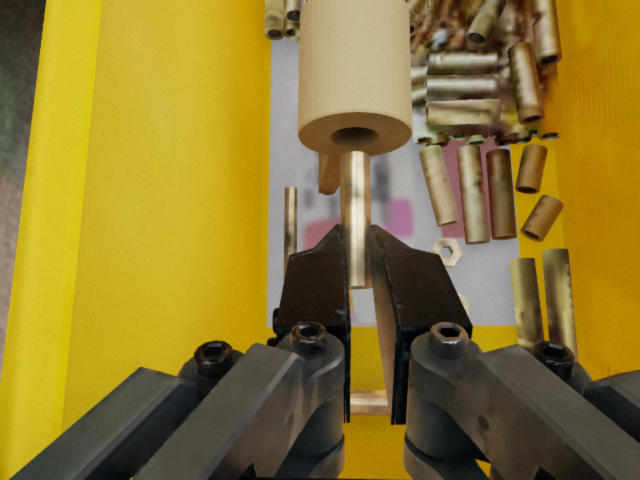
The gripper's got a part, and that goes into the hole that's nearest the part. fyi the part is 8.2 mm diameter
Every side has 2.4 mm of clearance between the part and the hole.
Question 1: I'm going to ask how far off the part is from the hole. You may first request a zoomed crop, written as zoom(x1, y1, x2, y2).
zoom(270, 110, 450, 290)
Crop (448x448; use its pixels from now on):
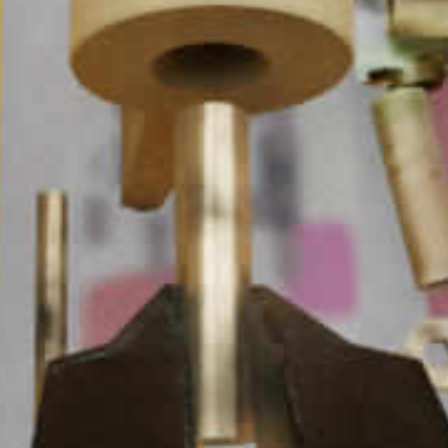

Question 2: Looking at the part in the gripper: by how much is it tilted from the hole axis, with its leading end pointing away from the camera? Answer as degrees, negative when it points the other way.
1

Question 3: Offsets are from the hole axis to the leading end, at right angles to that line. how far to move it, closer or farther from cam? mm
closer, 7.0 mm

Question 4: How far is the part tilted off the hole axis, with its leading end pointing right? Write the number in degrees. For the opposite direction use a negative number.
-1

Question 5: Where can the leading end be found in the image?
(211, 117)

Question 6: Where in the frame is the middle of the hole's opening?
(210, 68)

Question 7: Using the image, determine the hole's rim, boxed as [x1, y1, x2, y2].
[149, 42, 272, 91]

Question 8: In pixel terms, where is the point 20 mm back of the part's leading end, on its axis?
(214, 288)

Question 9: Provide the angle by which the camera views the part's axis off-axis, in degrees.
68

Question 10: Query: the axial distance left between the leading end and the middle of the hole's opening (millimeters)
3.0

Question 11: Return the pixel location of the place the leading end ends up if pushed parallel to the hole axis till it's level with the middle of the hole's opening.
(211, 92)
